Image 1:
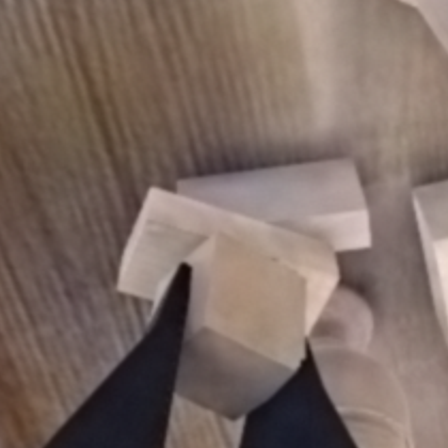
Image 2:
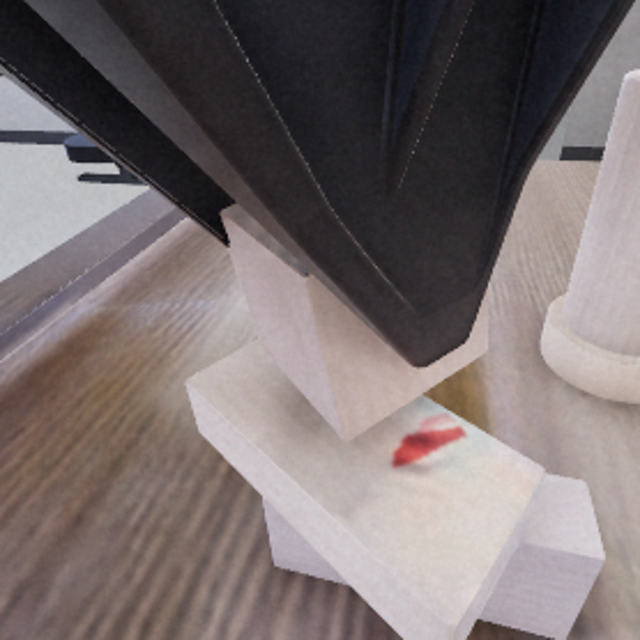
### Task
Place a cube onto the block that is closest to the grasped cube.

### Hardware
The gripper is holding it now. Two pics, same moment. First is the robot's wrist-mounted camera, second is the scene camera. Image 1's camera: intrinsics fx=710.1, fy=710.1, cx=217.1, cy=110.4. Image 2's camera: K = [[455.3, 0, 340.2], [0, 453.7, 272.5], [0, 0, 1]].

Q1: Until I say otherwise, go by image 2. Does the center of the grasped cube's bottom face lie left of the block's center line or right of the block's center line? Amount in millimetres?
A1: 4 mm right
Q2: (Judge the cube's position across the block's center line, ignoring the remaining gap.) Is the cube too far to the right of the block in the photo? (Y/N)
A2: Y
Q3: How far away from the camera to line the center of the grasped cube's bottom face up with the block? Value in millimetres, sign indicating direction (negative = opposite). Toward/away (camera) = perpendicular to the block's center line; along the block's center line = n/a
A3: -9
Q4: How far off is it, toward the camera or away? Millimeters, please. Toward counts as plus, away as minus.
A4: -9 mm
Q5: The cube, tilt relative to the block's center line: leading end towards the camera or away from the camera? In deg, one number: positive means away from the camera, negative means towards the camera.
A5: 3
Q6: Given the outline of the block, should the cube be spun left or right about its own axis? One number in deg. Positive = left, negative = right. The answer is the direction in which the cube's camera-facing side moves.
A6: -12
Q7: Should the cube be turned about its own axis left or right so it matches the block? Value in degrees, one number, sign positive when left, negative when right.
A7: -12
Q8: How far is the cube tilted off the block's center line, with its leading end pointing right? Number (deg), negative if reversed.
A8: 9
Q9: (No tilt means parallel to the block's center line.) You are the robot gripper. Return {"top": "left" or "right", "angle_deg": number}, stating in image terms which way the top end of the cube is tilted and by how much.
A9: {"top": "left", "angle_deg": 9}
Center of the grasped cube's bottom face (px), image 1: (231, 280)
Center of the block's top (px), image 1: (229, 284)
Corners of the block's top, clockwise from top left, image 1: (146, 217), (344, 278), (302, 345), (115, 291)
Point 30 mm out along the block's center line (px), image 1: (230, 366)
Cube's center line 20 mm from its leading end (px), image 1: (222, 340)
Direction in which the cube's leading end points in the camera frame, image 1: [0.13, -0.57, 0.81]
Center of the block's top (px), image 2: (346, 419)
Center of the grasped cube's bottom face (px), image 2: (367, 349)
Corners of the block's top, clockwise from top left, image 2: (182, 379), (295, 316), (554, 470), (451, 631)
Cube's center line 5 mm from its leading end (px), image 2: (363, 328)
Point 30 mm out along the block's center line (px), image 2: (343, 270)
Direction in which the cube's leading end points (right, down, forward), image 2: [0.18, 0.83, 0.54]
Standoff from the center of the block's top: 9 mm
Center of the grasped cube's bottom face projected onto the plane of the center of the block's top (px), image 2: (367, 384)
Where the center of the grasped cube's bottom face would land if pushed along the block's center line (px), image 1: (230, 259)
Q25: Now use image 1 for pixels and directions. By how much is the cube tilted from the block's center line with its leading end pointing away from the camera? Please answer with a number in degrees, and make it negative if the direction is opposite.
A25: -6
